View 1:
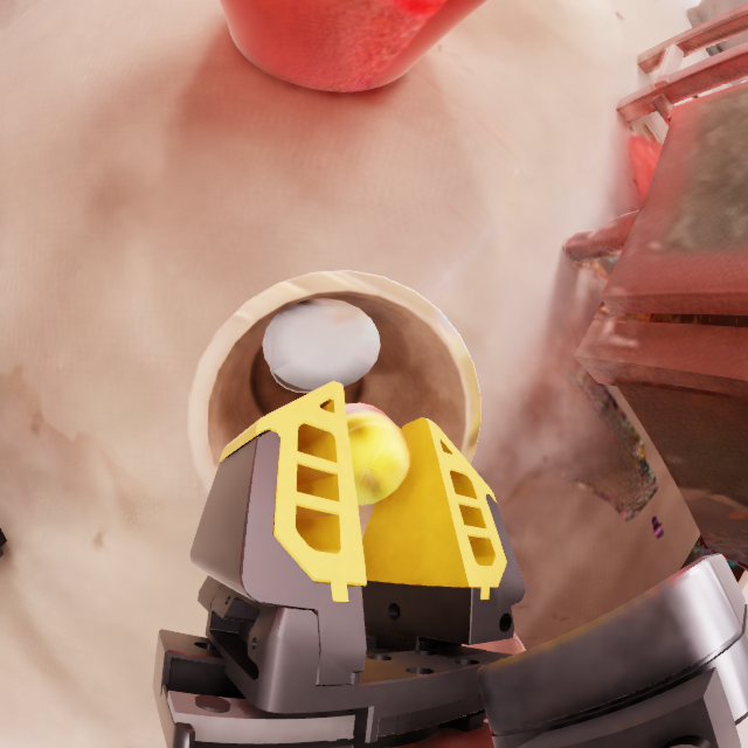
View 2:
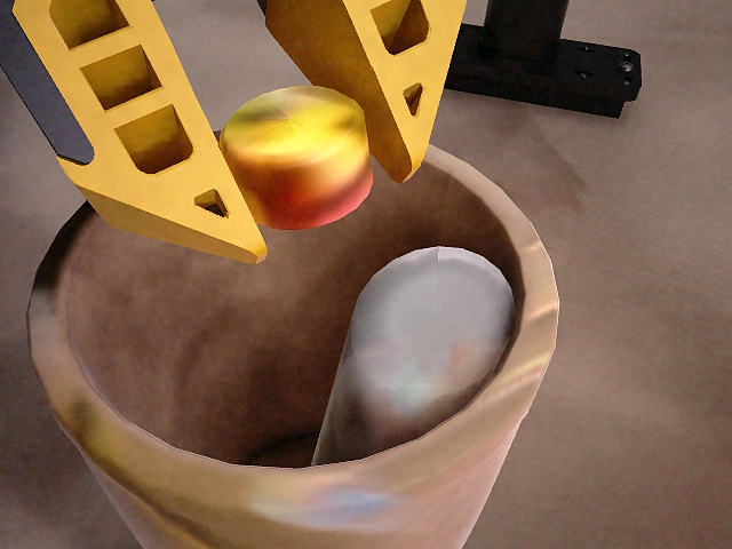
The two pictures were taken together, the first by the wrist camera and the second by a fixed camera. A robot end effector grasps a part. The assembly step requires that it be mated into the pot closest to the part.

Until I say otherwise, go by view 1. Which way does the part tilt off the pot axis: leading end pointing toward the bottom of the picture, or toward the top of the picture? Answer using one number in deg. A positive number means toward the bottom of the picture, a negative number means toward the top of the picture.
-8
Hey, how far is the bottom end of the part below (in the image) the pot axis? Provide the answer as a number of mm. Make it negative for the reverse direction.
-1.2
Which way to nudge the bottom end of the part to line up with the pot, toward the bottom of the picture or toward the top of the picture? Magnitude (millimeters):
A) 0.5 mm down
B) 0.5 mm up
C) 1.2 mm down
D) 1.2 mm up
C
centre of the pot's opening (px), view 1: (345, 430)
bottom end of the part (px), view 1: (353, 445)
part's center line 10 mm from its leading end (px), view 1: (361, 457)
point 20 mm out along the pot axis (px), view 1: (356, 445)
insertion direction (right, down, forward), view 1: [-0.27, -0.12, 0.96]
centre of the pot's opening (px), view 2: (299, 260)
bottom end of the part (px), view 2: (305, 184)
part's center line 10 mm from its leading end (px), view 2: (296, 147)
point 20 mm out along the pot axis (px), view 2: (296, 198)
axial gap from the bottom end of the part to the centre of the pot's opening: 23.3 mm
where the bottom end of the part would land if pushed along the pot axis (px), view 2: (308, 258)
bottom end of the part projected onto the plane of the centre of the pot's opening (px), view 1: (340, 428)
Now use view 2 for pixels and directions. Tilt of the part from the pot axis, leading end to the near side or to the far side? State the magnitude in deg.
near side, 2 degrees
